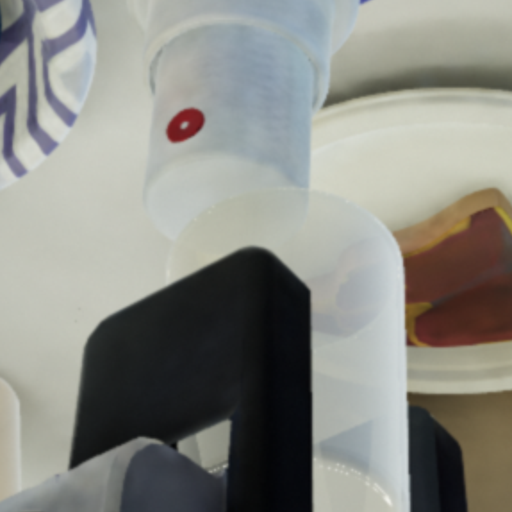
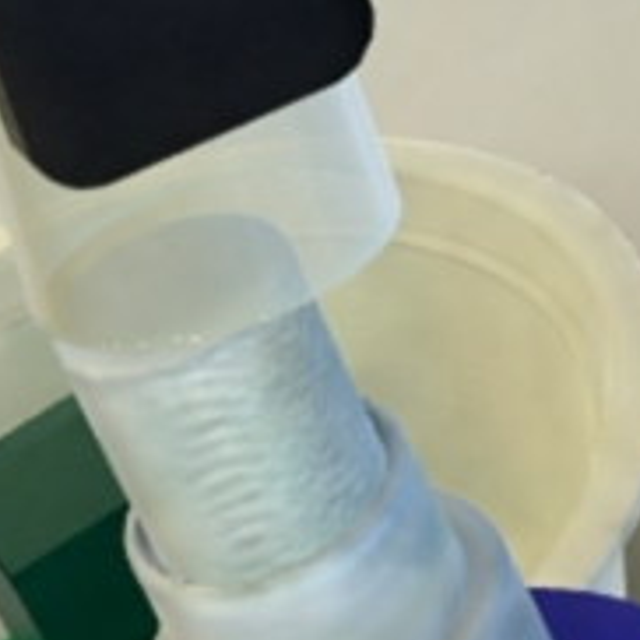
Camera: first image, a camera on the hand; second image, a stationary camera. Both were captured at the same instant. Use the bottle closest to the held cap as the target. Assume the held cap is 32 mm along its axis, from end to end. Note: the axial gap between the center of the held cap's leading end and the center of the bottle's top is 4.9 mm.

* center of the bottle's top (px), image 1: x=224, y=209
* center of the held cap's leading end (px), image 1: x=284, y=275
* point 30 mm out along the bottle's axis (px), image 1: x=200, y=470
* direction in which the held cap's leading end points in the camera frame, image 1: [0.00, -0.68, 0.74]
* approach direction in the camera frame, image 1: [0.06, -0.79, 0.61]
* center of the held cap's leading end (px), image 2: x=214, y=254
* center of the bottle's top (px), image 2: x=167, y=288
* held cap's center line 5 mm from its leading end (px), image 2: x=192, y=185
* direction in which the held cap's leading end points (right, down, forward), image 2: [0.31, 0.88, 0.35]
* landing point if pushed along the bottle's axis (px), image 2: x=242, y=312
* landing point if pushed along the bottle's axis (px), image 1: x=287, y=237
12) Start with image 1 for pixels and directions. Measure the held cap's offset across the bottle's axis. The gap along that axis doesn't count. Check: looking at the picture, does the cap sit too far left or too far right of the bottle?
Too far right
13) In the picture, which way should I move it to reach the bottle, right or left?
left
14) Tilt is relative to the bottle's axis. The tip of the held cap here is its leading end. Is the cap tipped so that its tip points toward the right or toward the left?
Its tip points toward the left.
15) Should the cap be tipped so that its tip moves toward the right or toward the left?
Its tip should move toward the right.
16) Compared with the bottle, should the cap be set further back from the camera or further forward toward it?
Further forward
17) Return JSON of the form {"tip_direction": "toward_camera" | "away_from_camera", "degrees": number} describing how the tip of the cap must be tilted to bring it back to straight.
{"tip_direction": "toward_camera", "degrees": 9.9}
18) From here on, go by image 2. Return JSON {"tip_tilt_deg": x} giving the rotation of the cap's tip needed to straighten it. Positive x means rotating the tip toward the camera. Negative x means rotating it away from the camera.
{"tip_tilt_deg": -7.1}
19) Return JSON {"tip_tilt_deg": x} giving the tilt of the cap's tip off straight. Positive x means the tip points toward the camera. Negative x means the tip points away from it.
{"tip_tilt_deg": 7.1}
